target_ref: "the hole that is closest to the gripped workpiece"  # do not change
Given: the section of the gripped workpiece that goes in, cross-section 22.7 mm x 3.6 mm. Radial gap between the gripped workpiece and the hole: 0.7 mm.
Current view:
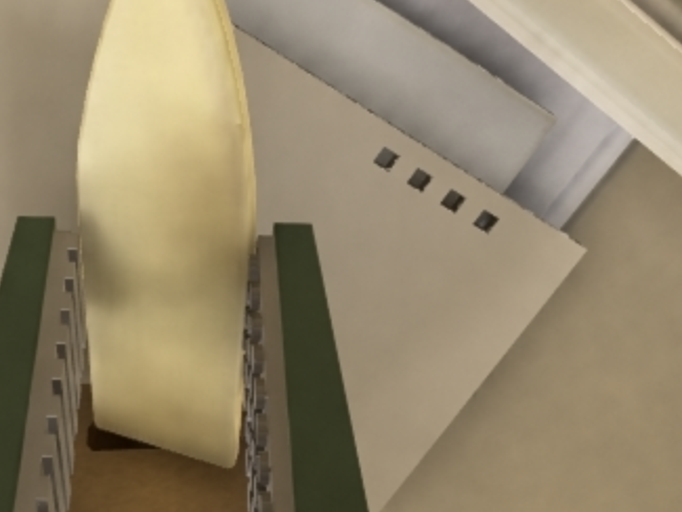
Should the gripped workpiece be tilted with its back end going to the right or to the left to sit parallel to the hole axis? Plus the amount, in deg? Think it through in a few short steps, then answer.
Leading end at (165, 440)
50 mm back along its center line: (166, 214)
If it were straight, that would be at (158, 197)
The difference has a component of 6.8 px to the right
At about 7.9 px/mm, that's 6.8 / 7.9 = 0.9 mm
Its back end leans asin(0.9 / 50) = 1° that way, so its leading end points to the left
=> 1 deg left
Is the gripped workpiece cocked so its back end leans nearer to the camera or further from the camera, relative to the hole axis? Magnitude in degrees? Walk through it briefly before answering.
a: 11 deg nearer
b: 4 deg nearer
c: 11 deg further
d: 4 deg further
Leading end at (165, 440)
50 mm back along its center line: (166, 214)
If it were straight, that would be at (158, 197)
The difference has a component of 17.1 px nearer to the camera
At about 5.58 px/mm, that's 17.1 / 5.58 = 3.1 mm
Its back end leans asin(3.1 / 50) = 4° that way, so its leading end points further from the camera
=> b
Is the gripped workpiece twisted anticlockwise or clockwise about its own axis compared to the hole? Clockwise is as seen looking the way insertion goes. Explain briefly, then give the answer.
Across its leading end, its midline runs from (96, 419) to (236, 461)
Matched to the hole, that would run from (92, 442) to (238, 438)
So it's rolled about 20° clockwise
=> clockwise
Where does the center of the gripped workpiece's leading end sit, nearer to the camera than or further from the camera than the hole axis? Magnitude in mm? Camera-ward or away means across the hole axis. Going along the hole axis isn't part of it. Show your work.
Leading end at (165, 440), hole at (164, 433)
Gap along the axis ≈ 0.6 mm
Pushed straight in, it lands at (165, 442)
Its miss has a component of 9.2 px nearer to the camera
Scale that way ≈ 5.88 px/mm
Offset = 9.2 / 5.88 = 1.6 mm
=> 1.6 mm nearer
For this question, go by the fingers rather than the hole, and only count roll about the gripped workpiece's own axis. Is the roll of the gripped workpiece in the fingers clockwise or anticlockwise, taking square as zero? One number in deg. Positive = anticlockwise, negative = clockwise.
-16
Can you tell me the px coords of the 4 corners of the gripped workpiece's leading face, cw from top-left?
(101, 409), (239, 451), (233, 473), (92, 429)
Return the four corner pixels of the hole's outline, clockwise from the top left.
(87, 422), (240, 416), (244, 445), (86, 451)
